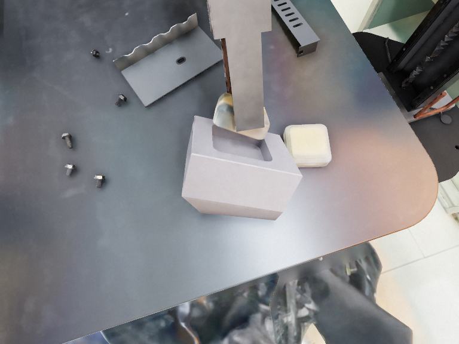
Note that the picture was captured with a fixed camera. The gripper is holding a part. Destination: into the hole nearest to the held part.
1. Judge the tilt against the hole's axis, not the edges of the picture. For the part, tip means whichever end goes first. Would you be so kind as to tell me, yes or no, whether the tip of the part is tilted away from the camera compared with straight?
No

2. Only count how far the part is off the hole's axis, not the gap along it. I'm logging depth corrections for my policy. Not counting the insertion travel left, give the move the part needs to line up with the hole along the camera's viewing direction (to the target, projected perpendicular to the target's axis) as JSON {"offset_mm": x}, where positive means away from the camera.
{"offset_mm": -19}

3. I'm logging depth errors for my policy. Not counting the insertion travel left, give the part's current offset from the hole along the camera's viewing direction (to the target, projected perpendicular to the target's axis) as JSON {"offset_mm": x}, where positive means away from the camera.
{"offset_mm": 19}

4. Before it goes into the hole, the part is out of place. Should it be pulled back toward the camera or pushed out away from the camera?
Pulled back

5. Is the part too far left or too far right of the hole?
left

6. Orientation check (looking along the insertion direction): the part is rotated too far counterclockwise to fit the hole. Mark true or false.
False

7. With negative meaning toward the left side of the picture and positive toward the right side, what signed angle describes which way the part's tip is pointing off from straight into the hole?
-3°

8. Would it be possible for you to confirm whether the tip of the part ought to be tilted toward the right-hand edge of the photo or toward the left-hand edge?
It ought to be tilted toward the right-hand edge.

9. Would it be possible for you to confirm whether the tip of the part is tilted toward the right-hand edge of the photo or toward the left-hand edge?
It is tilted toward the left-hand edge.
